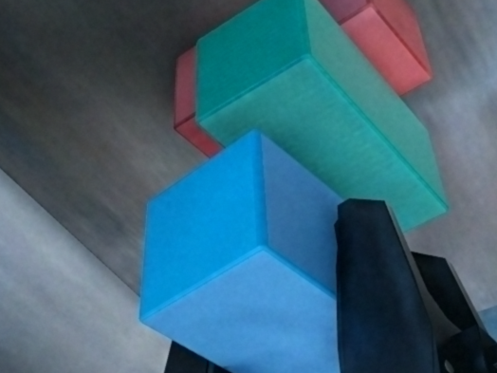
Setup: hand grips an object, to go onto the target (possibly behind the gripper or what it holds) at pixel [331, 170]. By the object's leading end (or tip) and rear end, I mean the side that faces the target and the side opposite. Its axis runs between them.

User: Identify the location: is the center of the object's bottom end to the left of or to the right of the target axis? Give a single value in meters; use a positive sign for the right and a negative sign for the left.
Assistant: -0.008
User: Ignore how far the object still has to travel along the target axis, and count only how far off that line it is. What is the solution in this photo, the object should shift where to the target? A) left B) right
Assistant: B
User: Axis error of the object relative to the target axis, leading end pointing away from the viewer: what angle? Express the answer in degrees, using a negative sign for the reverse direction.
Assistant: 1
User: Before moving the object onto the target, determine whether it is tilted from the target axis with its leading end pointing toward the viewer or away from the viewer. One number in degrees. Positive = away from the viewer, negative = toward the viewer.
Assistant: 1
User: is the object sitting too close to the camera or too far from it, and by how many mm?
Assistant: too close to the camera, 3 mm
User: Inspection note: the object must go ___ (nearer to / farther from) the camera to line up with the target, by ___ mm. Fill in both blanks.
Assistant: Farther from, 3 mm
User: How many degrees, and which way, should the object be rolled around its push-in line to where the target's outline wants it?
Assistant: 5° clockwise.
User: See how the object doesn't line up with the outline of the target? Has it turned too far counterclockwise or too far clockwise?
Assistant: counterclockwise
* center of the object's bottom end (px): (302, 240)
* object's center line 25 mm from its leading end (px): (312, 345)
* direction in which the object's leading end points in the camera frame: [-0.06, -0.71, 0.71]
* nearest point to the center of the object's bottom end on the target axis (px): (341, 245)
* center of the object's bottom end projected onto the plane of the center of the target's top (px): (295, 165)
